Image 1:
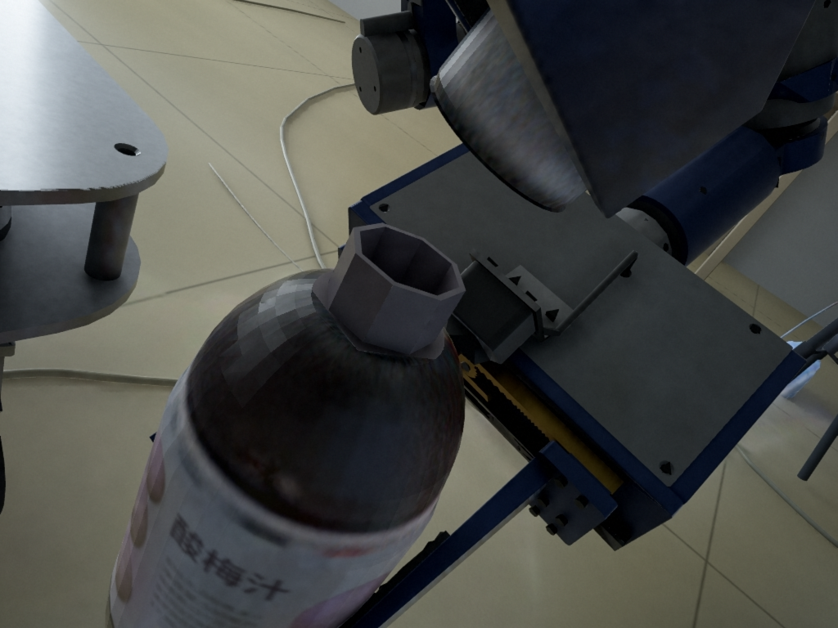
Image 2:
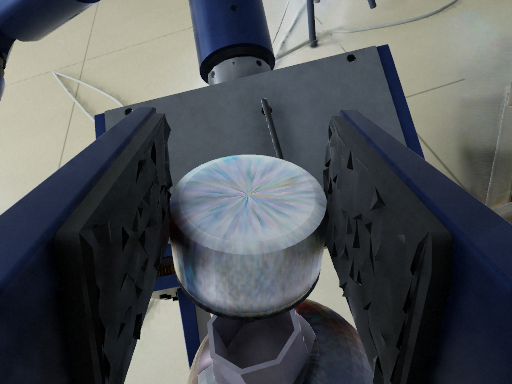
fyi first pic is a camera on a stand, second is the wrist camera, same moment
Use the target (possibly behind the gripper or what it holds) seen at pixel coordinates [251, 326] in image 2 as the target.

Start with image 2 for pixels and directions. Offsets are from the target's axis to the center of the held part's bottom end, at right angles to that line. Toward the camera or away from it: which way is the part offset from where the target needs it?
Toward
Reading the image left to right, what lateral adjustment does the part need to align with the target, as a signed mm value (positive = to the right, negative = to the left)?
-5.5 mm
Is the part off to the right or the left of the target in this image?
The right
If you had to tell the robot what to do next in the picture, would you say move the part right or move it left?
I'd say move it left.
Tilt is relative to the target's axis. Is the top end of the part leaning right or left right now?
Right
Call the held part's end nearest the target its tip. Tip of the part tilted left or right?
Left
